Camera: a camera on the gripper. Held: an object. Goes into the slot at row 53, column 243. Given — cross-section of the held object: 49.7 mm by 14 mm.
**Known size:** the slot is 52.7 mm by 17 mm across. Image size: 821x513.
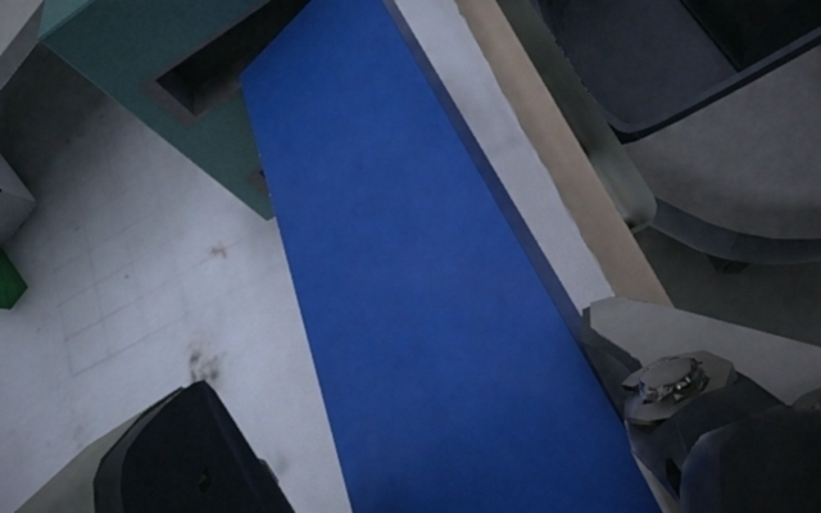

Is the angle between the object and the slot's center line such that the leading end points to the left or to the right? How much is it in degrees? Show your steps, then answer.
Leading end at (311, 32)
50 mm back along its center line: (355, 140)
If it were straight, that would be at (344, 140)
The difference has a component of 10.6 px to the right
At about 4.02 px/mm, that's 10.6 / 4.02 = 2.6 mm
Its rear end leans asin(2.6 / 50) = 3° that way, so its leading end points to the left
Answer: 3° left

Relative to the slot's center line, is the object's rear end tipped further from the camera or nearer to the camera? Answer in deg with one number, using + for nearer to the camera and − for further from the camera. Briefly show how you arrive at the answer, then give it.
Leading end at (311, 32)
50 mm back along its center line: (355, 140)
If it were straight, that would be at (344, 140)
The difference has a component of 2.6 px further from the camera
At about 3.11 px/mm, that's 2.6 / 3.11 = 0.8 mm
Its rear end leans asin(0.8 / 50) = 1° that way, so its leading end points nearer to the camera
Answer: -1

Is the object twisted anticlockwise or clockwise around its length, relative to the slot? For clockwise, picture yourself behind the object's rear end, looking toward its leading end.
Anticlockwise

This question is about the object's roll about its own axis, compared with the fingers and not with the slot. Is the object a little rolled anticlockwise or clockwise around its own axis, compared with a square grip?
Anticlockwise

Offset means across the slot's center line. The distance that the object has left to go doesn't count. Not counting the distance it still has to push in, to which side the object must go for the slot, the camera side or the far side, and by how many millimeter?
To the far side, 4.0 mm.

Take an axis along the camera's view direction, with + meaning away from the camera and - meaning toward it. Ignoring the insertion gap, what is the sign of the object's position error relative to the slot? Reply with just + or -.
-

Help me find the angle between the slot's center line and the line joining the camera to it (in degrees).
32

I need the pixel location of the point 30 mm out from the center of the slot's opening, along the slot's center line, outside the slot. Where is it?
(254, 115)

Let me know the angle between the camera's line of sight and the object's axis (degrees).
33

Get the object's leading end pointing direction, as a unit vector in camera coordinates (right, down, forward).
[-0.32, -0.76, 0.57]

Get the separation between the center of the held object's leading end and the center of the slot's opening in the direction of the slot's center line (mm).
1.9

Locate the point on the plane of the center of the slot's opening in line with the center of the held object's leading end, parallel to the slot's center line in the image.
(310, 28)

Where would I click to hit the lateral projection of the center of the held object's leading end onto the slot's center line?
(244, 57)

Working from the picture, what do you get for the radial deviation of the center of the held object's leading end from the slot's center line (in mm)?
21.3
